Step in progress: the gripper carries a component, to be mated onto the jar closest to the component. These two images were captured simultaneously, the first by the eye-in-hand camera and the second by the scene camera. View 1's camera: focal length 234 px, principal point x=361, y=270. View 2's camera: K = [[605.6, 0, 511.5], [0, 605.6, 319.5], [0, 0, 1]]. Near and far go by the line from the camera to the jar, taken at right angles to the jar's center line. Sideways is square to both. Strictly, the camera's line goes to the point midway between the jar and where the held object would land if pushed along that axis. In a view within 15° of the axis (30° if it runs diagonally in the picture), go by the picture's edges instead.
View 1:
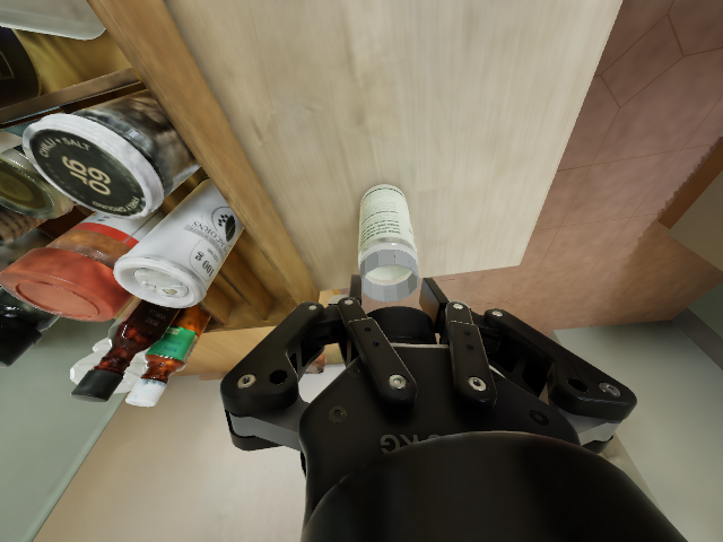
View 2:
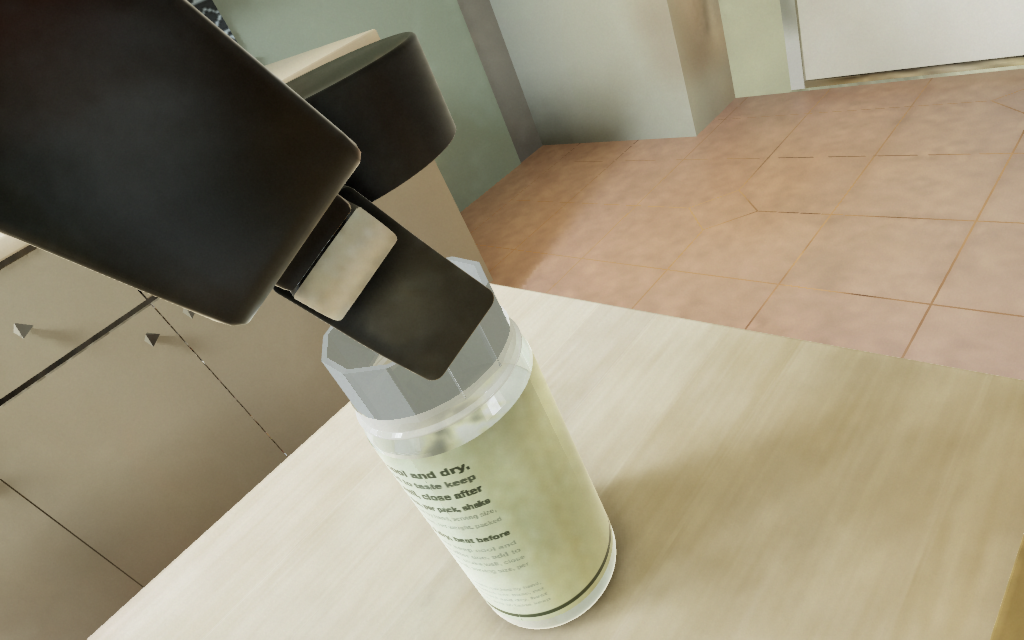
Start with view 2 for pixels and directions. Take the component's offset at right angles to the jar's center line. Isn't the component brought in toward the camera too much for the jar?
No
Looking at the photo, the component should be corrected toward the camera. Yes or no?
Yes
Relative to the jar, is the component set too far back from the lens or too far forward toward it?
Too far back from the lens, 2.1 mm.
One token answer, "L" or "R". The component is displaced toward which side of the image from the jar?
R
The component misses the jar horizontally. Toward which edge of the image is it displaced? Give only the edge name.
right
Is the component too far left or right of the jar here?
right
